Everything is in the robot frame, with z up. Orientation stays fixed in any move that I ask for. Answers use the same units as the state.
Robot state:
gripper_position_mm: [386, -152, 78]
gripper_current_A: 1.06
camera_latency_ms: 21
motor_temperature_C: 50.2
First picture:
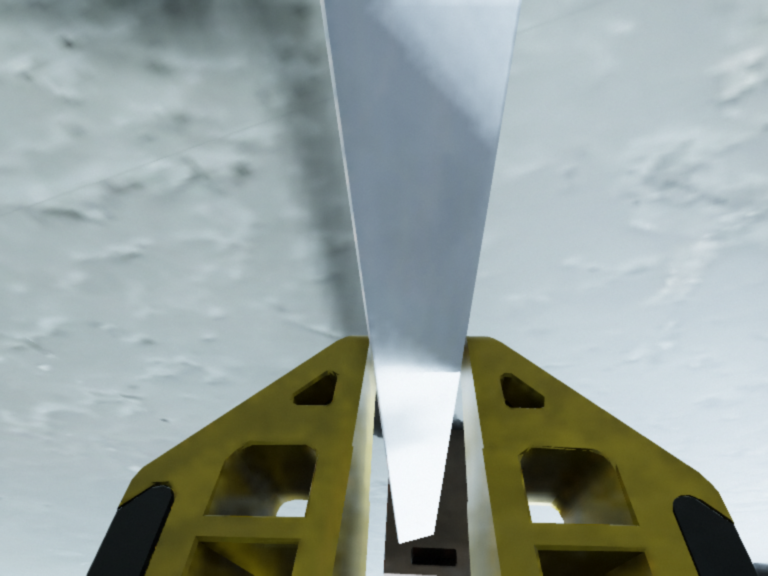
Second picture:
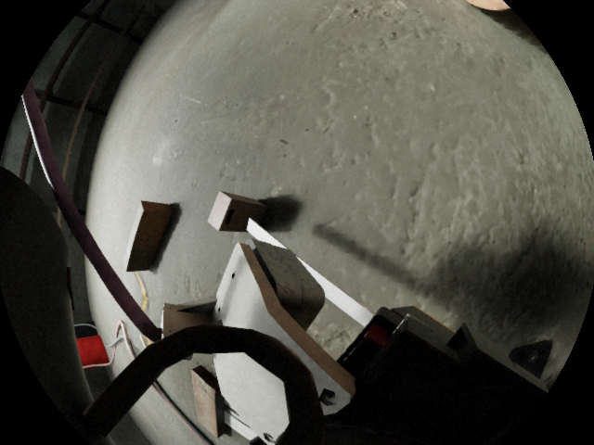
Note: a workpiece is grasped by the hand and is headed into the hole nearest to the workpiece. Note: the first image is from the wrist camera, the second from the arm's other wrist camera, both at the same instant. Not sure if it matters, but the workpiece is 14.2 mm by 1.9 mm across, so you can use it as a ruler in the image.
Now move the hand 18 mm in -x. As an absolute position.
[368, -152, 78]
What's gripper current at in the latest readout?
1.06 A
